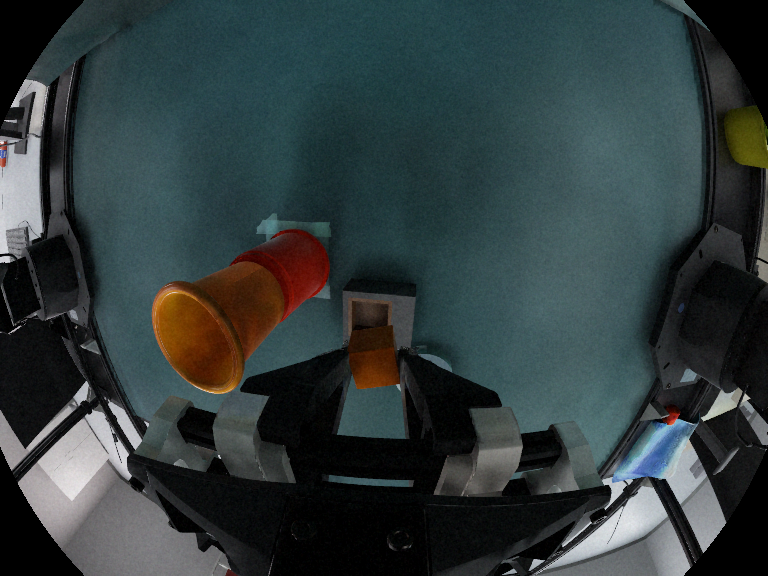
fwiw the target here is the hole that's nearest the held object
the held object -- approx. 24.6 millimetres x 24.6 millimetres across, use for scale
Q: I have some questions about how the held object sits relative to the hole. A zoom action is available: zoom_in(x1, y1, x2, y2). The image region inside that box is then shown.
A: zoom_in(300, 290, 440, 430)
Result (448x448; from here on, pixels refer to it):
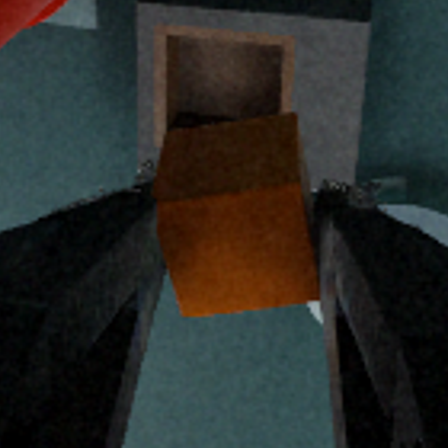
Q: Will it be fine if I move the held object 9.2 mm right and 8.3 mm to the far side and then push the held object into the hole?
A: Not yet. That move goes the wrong way. Tilt the held object's rear end 6° left, pivoting on its leading end. Turn it 13° clockwise, as seen from its rear end. Shift the held object 9.2 mm left and 8.3 mm to the far side. Then slide it straight in.
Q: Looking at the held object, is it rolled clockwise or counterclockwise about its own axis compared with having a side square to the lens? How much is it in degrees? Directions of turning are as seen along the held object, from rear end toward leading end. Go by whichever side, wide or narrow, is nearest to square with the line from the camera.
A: counterclockwise, 14°
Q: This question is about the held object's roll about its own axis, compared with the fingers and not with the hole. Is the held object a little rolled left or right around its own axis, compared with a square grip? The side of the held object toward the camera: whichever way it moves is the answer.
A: left
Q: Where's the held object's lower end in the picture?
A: (242, 177)
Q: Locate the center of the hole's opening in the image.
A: (222, 94)
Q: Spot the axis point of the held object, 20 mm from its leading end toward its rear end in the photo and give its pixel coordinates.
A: (238, 239)
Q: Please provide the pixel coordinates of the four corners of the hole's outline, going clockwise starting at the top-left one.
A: (165, 34), (284, 45), (277, 150), (165, 138)
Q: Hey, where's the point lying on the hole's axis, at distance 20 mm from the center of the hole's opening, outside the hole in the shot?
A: (207, 134)
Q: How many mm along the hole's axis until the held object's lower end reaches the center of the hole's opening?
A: 45.6 mm
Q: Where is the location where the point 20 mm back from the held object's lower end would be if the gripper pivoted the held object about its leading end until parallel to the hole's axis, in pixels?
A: (225, 237)
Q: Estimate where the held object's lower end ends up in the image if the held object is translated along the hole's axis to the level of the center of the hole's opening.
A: (270, 75)
